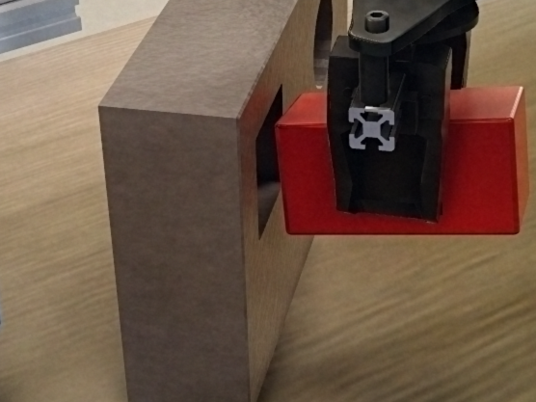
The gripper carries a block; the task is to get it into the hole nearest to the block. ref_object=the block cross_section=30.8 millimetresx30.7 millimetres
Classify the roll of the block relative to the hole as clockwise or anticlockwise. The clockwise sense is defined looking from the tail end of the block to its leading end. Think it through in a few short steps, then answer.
Across its leading end, its midline runs from (286, 107) to (297, 215)
Matched to the hole, that would run from (283, 112) to (300, 210)
So it's rolled about 12° clockwise
Answer: Clockwise
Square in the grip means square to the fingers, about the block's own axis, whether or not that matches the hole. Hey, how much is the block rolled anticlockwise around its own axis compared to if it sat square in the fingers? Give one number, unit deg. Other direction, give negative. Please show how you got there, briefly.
Across its leading end, its midline runs from (286, 107) to (297, 215)
Square in the fingers, that would run from (283, 112) to (300, 210)
So it's rolled about 12° clockwise
Answer: -12
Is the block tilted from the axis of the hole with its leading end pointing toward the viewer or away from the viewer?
Away
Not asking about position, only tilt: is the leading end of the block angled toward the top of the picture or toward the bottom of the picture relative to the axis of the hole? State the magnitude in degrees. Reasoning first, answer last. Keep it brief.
Leading end at (291, 162)
50 mm back along its center line: (477, 159)
If it were straight, that would be at (478, 180)
The difference has a component of 21.1 px toward the top of the picture
At about 3.83 px/mm, that's 21.1 / 3.83 = 5.5 mm
Its tail end leans asin(5.5 / 50) = 6° that way, so its leading end points toward the bottom of the picture
Answer: Down, 6 deg
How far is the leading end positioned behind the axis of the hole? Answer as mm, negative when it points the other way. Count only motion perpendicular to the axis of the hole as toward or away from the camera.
-0.5
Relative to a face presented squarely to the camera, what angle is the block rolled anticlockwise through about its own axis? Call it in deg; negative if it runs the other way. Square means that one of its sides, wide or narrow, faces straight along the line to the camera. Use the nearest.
+18
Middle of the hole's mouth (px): (270, 161)
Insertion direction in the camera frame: [-0.97, -0.10, 0.23]
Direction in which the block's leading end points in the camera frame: [-0.95, 0.01, 0.30]
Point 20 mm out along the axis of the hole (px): (343, 168)
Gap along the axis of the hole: 6.0 mm
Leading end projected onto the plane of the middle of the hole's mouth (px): (270, 160)
